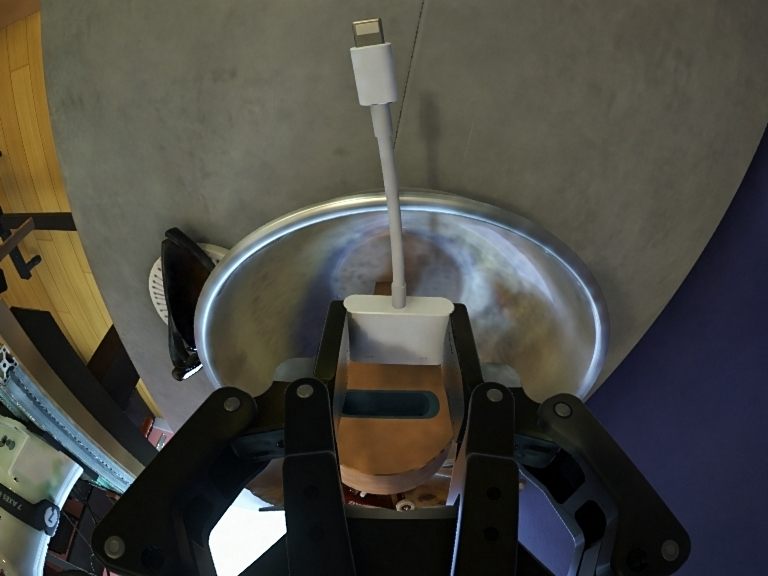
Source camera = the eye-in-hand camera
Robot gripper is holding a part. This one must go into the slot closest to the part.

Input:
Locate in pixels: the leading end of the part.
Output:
(396, 356)

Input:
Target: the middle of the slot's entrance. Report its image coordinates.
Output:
(383, 404)

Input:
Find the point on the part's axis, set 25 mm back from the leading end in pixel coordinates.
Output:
(398, 311)

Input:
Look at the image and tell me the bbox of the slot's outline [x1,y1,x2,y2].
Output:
[337, 391, 429, 416]

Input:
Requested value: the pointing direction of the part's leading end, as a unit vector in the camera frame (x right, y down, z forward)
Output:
[-0.01, 0.75, 0.66]

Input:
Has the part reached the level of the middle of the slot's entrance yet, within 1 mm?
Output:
no

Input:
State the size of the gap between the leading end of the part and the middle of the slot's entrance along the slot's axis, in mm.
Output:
27.4

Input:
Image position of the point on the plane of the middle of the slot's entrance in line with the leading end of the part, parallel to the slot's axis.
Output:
(394, 394)

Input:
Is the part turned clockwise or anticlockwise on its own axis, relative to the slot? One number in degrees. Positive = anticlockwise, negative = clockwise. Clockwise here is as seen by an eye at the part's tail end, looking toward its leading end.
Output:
-1

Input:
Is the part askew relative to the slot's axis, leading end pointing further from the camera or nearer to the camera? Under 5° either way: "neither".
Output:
neither

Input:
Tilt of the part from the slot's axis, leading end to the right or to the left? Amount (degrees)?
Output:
1° left

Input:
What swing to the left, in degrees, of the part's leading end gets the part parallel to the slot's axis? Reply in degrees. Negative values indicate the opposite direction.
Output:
-1

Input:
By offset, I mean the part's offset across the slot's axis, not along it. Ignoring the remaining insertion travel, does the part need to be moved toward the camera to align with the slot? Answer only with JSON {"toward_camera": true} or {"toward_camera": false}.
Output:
{"toward_camera": true}

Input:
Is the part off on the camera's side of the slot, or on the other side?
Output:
the other side

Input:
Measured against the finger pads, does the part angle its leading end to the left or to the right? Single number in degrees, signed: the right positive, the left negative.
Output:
+1

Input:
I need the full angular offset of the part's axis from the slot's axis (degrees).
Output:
1
